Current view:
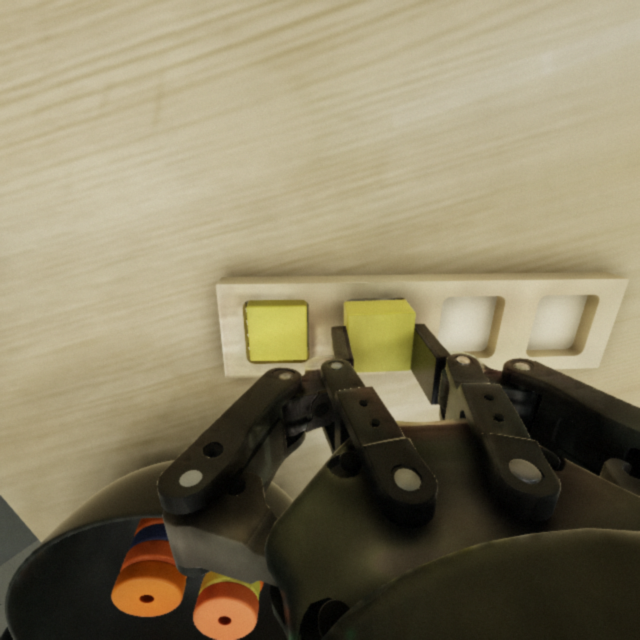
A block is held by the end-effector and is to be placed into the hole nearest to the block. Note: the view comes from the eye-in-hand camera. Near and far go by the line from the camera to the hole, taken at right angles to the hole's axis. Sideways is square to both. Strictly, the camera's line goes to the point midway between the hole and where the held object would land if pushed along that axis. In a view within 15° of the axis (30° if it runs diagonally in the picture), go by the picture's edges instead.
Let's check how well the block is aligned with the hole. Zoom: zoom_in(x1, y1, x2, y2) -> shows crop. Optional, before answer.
zoom_in(280, 260, 430, 410)
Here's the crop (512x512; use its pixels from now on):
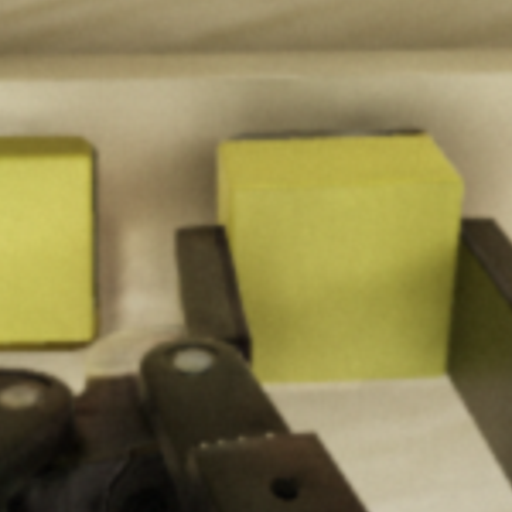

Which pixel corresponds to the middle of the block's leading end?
(320, 232)

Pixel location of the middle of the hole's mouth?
(323, 241)

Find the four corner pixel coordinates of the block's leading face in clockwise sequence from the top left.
(216, 139), (431, 132), (415, 319), (215, 327)

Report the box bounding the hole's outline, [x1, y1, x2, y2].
[213, 128, 441, 348]

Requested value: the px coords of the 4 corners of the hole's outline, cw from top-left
(219, 132), (441, 128), (419, 342), (213, 348)

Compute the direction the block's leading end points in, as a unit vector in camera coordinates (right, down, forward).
[-0.04, -0.40, 0.92]

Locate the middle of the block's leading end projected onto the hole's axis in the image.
(334, 263)

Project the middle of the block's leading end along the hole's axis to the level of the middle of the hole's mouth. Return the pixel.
(309, 212)

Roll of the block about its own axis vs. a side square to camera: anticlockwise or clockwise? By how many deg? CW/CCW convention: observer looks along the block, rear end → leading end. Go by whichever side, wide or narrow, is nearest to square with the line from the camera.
Clockwise, 22.8°

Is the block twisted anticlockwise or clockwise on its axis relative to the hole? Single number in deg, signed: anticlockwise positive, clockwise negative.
1.4

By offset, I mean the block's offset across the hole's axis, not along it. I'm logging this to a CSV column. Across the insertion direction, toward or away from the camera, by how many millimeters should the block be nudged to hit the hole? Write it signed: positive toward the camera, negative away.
-5.6
